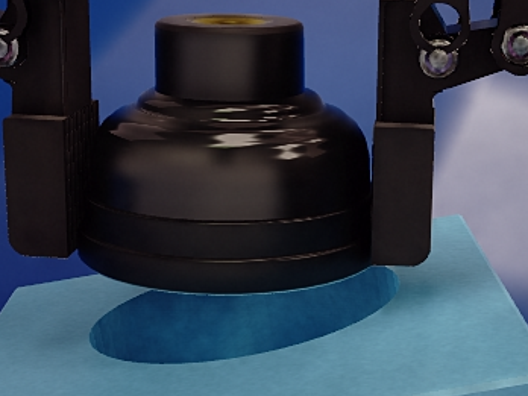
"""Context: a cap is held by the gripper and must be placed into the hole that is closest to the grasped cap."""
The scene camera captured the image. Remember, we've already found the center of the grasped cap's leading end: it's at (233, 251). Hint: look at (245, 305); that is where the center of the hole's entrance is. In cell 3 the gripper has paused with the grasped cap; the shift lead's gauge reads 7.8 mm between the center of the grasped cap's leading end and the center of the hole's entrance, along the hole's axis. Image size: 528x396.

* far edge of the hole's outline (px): (237, 265)
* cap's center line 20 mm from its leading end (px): (230, 106)
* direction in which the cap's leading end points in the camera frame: [-0.03, 0.95, 0.30]
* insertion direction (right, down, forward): [0.15, 0.94, 0.30]
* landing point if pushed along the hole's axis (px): (243, 305)
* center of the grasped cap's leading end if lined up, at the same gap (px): (235, 251)
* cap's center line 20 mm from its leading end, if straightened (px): (205, 107)

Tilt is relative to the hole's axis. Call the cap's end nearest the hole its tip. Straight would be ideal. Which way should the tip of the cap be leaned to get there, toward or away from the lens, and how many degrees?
Toward the lens, 2°

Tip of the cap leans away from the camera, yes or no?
Yes
